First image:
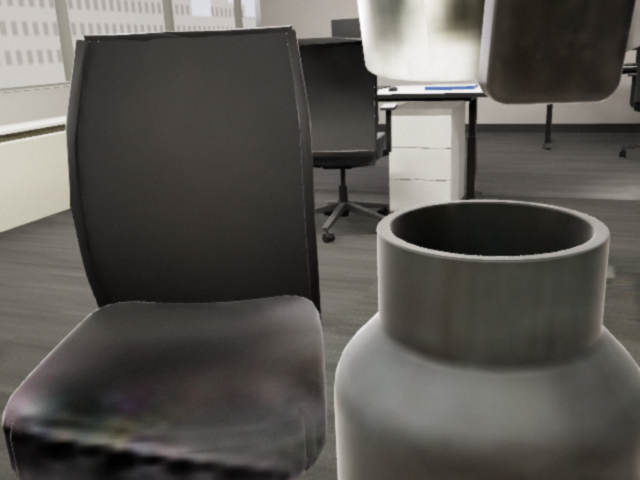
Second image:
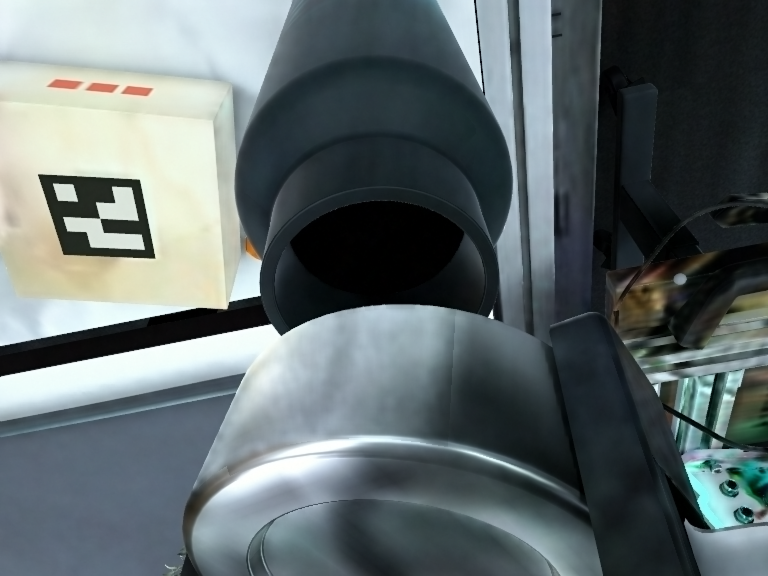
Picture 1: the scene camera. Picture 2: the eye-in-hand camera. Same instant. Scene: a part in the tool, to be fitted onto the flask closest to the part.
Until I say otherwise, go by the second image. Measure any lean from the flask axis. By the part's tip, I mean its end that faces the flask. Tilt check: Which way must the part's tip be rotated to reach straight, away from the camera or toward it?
The tip must be rotated 2° toward the camera.

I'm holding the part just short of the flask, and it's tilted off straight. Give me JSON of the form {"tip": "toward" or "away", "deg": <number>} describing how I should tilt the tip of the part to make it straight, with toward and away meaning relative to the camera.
{"tip": "toward", "deg": 2}

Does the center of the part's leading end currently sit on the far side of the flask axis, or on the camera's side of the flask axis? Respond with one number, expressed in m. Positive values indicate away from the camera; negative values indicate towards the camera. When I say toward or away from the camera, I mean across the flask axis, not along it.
+0.0005

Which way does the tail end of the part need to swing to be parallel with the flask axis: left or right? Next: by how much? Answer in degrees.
10° right

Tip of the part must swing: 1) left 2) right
1
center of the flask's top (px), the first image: (488, 224)
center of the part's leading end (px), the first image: (501, 47)
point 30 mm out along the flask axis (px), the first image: (492, 83)
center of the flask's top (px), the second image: (380, 293)
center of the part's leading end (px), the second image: (417, 446)
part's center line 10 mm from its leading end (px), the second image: (411, 504)
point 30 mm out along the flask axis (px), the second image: (387, 410)
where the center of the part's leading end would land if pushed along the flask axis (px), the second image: (401, 293)
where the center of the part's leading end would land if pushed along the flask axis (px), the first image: (495, 220)
